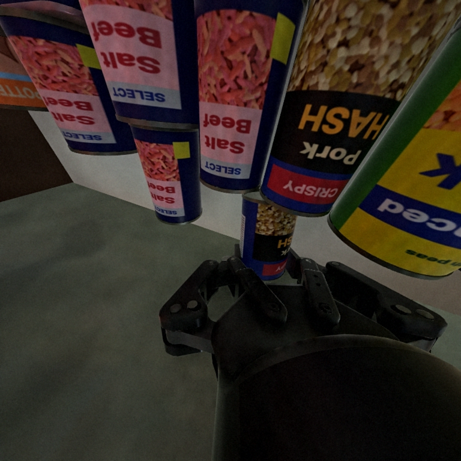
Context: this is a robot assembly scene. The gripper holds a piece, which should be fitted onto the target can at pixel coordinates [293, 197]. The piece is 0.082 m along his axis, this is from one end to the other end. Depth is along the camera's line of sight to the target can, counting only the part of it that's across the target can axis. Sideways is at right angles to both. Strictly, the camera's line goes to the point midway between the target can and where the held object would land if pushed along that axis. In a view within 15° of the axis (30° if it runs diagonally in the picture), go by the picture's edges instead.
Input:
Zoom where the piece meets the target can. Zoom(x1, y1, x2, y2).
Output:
zoom(190, 120, 380, 310)
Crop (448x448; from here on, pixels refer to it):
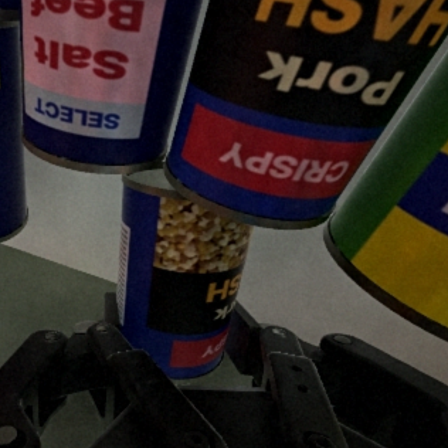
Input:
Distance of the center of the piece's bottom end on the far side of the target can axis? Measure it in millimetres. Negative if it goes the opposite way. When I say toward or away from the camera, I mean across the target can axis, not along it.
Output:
+11.9
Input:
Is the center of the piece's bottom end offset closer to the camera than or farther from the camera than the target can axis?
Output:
farther
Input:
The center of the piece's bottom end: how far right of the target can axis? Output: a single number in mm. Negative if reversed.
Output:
-17.7
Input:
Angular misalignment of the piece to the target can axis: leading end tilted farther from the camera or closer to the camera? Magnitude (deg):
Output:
11° farther
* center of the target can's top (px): [243, 183]
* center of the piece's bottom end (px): [191, 174]
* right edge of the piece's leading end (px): [267, 181]
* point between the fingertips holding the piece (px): [164, 308]
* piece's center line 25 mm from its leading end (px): [182, 235]
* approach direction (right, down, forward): [0.09, -0.76, -0.65]
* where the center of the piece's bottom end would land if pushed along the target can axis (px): [196, 157]
